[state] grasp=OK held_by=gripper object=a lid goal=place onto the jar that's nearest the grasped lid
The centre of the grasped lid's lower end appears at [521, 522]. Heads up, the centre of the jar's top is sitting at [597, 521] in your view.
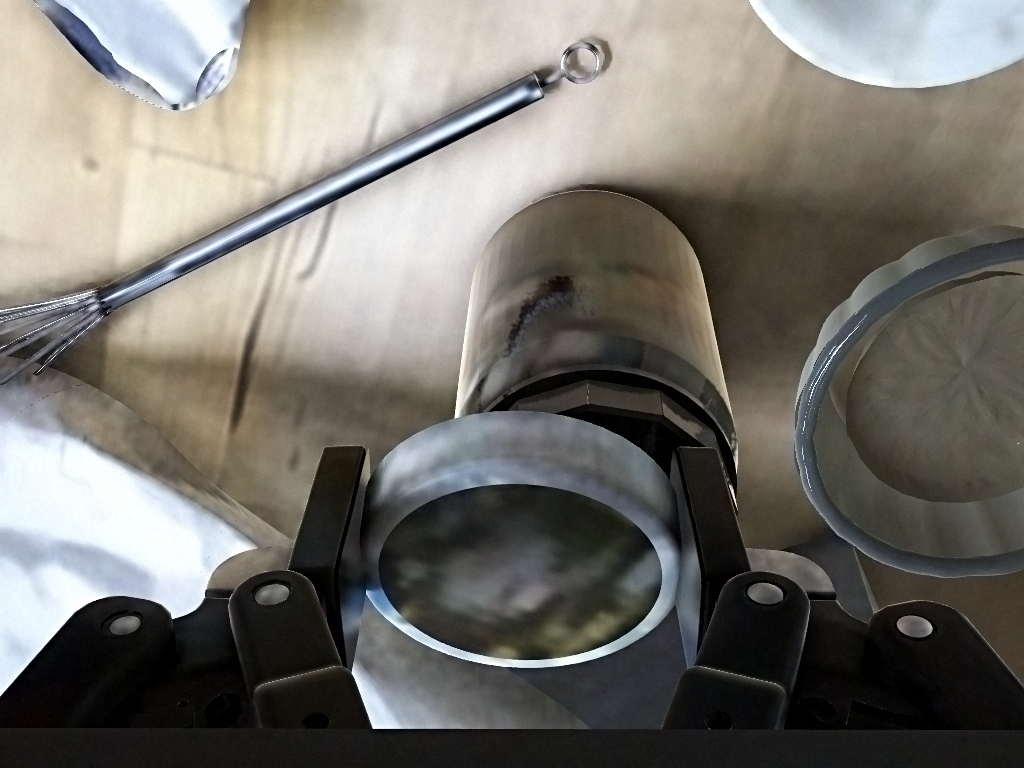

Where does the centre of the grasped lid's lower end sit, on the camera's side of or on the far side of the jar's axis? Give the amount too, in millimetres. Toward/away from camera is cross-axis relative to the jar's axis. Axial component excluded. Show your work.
Leading end at [521, 522], jar at [597, 521]
Gap along the axis ≈ 6.4 mm
Pushed straight on, it lands at [522, 499]
Its miss has a component of 21.5 px towards the camera
Scale that way ≈ 4.57 px/mm
Offset = 21.5 / 4.57 = 4.7 mm
=> camera's side, 4.7 mm

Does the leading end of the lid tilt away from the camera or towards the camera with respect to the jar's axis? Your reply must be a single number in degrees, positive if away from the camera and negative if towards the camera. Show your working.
If it were straight, the lid would be seen about 38° from end-on
It's seen about 50° from end-on
Its back end leans 50 - 38 = 12° away from the camera, so its leading end points towards the camera
=> -12

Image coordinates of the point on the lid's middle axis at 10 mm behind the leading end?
[519, 569]

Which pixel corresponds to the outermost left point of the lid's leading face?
[360, 520]

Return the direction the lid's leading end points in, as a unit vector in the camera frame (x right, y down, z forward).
[0.04, -0.69, 0.72]
